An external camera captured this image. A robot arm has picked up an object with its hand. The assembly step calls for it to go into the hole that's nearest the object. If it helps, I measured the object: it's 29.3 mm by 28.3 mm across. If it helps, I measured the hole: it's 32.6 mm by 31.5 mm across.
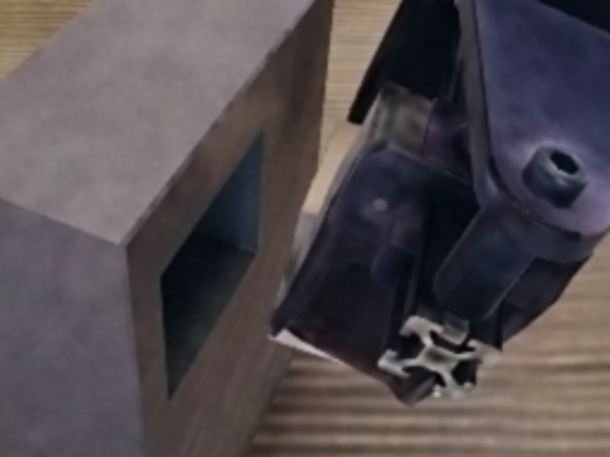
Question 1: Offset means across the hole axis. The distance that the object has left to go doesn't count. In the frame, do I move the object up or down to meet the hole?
down

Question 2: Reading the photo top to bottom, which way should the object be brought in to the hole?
Toward the bottom

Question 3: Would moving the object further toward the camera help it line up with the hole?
Yes

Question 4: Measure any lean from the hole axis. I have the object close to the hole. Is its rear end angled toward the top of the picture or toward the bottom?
Top

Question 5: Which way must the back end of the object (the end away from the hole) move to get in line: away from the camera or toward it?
Toward it

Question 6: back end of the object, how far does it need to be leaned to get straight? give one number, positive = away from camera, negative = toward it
-9°
